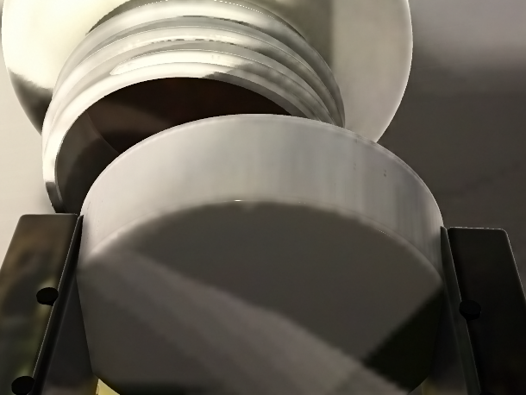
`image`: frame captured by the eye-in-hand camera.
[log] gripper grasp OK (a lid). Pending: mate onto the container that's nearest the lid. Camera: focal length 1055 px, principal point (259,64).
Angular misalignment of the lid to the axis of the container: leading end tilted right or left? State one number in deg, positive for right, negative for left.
0

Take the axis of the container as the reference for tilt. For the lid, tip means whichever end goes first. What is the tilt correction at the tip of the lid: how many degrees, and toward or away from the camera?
4° away from the camera

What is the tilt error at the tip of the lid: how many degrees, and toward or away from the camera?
4° toward the camera

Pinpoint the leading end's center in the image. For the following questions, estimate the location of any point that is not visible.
(260,246)

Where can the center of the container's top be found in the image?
(190,185)

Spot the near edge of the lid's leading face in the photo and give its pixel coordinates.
(276,112)

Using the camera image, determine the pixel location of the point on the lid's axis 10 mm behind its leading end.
(258,321)

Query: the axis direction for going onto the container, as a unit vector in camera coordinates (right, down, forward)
[0.03, -0.59, 0.81]

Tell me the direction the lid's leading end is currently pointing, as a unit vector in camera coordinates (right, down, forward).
[0.03, -0.64, 0.77]

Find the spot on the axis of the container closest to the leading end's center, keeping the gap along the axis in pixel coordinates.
(183,242)

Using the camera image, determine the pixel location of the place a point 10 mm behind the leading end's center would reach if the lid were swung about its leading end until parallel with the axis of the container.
(258,317)

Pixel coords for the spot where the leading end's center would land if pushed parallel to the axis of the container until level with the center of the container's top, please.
(263,188)

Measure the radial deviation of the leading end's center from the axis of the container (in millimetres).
8.6 mm
